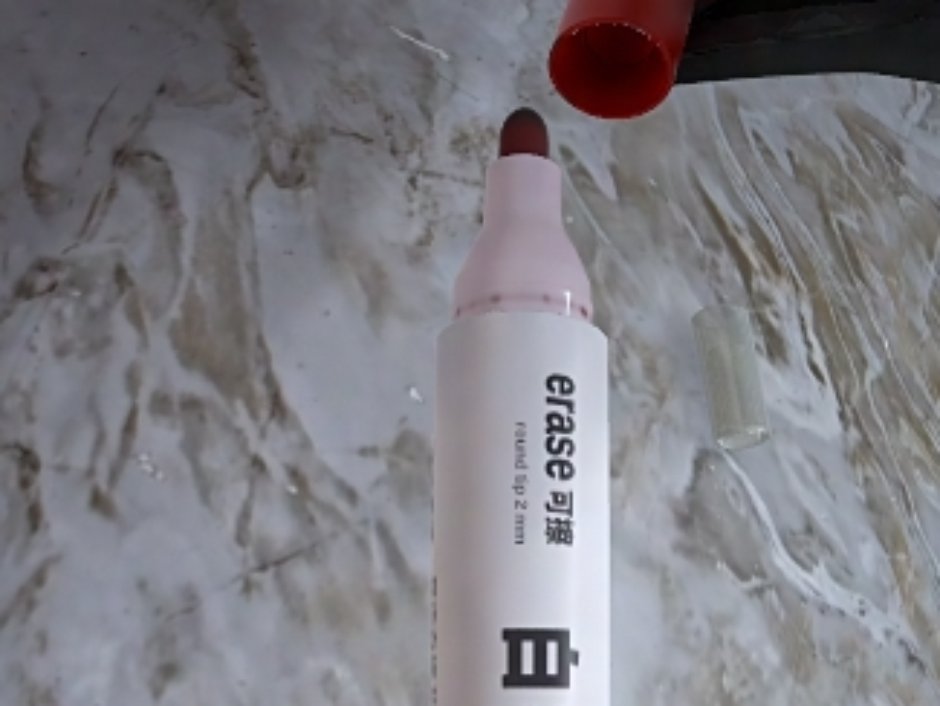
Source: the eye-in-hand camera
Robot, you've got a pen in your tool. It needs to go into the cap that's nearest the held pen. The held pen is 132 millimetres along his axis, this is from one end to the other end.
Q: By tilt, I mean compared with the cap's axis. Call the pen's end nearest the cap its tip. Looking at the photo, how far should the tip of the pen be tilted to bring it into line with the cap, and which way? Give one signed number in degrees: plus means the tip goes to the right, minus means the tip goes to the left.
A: 14°
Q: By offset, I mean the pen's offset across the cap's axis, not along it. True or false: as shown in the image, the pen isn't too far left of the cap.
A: False
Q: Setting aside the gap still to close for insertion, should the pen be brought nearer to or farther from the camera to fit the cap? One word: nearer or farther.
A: farther
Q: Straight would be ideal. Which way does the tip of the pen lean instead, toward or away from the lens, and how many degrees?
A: Toward the lens, 22°
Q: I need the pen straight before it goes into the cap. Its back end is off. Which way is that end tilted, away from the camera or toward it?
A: Away from the camera.
